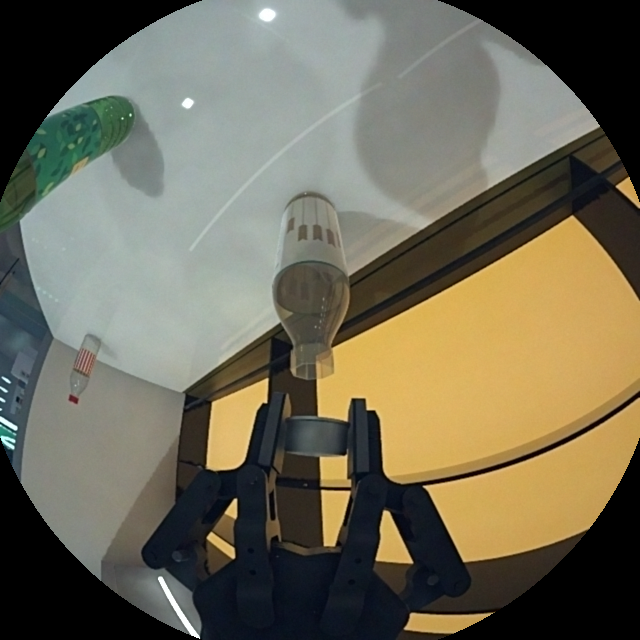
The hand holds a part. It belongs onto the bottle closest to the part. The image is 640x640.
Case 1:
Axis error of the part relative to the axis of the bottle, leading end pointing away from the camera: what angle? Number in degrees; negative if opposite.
1

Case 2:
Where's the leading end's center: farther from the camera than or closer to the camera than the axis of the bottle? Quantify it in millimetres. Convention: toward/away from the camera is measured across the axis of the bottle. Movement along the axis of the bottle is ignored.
8.2 mm closer

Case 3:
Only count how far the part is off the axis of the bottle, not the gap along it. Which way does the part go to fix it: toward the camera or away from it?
Away from the camera, 8.2 mm.

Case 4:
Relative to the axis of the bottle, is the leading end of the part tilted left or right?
right

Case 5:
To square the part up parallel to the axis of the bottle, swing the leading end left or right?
left

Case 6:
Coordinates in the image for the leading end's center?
(317, 423)

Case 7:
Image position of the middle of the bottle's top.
(313, 371)

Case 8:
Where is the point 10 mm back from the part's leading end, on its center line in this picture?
(316, 442)

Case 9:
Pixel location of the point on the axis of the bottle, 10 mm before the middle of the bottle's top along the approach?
(313, 387)

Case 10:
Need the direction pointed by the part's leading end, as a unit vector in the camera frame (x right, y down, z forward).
[0.07, -0.80, 0.59]

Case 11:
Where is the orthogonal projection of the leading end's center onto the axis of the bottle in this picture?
(314, 426)
